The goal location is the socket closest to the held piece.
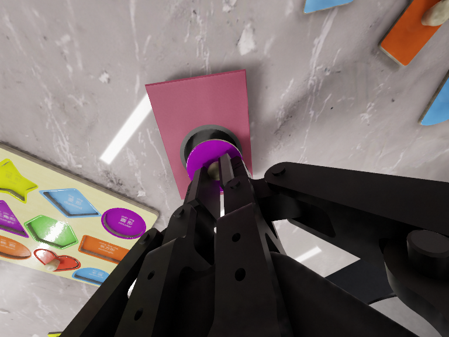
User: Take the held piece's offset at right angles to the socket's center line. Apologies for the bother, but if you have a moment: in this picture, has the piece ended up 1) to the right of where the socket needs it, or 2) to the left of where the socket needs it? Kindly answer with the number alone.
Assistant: 1
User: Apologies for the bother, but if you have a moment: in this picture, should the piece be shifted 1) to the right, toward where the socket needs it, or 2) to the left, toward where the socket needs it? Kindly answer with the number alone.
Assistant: 2
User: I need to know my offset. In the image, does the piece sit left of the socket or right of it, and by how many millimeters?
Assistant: Right of it, 3.9 mm
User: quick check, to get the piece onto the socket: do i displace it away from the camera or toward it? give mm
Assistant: toward the camera, 3.7 mm
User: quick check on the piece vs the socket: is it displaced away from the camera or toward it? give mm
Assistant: away from the camera, 3.7 mm
